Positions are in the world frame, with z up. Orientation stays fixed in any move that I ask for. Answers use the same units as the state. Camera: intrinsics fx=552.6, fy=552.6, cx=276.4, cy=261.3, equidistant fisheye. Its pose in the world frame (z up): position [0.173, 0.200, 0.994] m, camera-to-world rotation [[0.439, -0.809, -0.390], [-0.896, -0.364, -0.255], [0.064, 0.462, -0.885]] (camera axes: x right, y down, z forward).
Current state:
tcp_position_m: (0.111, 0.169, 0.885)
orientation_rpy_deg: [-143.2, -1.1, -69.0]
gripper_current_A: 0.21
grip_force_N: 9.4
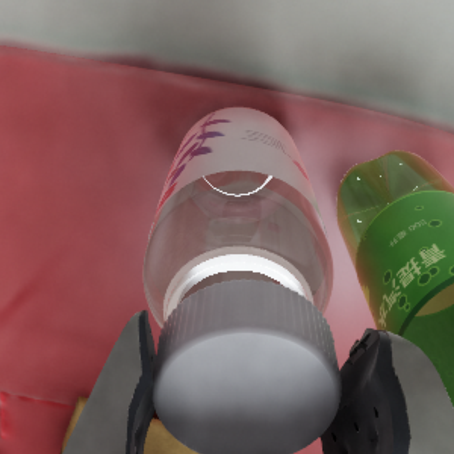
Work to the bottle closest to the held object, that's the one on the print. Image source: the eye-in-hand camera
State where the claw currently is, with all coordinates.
(0.111, 0.169, 0.885)
